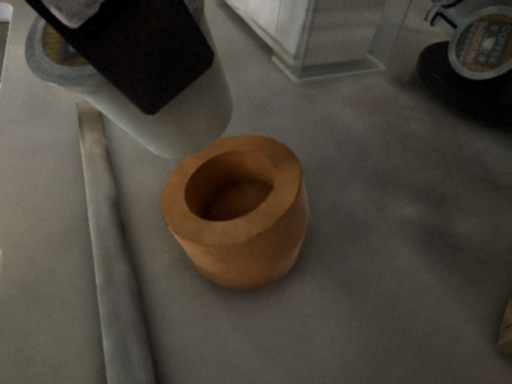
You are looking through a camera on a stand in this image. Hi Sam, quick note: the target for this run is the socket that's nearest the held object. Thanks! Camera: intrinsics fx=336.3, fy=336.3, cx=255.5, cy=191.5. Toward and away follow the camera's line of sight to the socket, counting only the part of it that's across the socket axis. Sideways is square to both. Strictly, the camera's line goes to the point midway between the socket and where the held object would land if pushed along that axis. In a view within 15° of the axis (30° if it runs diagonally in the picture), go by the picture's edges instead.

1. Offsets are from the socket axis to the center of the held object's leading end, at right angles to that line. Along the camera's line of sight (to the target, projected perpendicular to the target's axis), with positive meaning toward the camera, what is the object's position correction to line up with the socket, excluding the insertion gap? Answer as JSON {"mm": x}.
{"mm": 5}

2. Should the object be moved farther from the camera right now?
No
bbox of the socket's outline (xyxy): [184, 149, 275, 221]
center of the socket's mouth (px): (228,182)
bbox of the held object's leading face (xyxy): [142, 78, 234, 159]
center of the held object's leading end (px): (187,116)
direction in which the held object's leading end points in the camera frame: [0.26, 0.42, 0.87]
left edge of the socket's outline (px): (185,202)

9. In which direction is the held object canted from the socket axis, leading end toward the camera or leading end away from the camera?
away

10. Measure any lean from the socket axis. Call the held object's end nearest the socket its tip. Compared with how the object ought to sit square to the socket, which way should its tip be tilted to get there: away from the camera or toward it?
Toward it
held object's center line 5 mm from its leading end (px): (181,107)
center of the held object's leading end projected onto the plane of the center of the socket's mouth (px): (217,179)
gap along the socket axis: 35 mm
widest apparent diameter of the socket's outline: 95 px
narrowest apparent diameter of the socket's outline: 66 px

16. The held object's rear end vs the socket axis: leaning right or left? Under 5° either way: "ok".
left
